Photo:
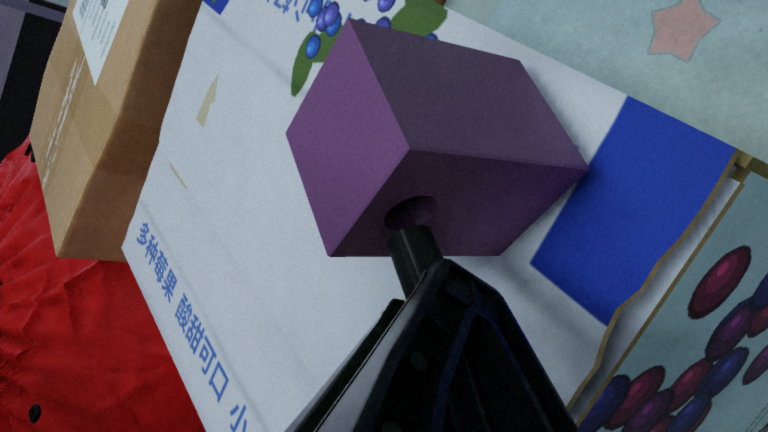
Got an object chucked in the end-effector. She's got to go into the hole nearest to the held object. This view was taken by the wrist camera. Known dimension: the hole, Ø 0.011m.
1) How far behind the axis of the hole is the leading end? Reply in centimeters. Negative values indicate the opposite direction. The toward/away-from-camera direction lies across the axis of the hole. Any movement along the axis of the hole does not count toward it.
0.16
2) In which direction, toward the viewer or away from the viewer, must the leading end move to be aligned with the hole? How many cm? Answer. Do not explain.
0.16 cm toward
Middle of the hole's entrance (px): [410, 213]
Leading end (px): [409, 238]
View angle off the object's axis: 62.1°
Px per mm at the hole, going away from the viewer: 2.6
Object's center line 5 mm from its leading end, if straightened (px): [418, 259]
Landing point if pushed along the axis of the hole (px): [402, 221]
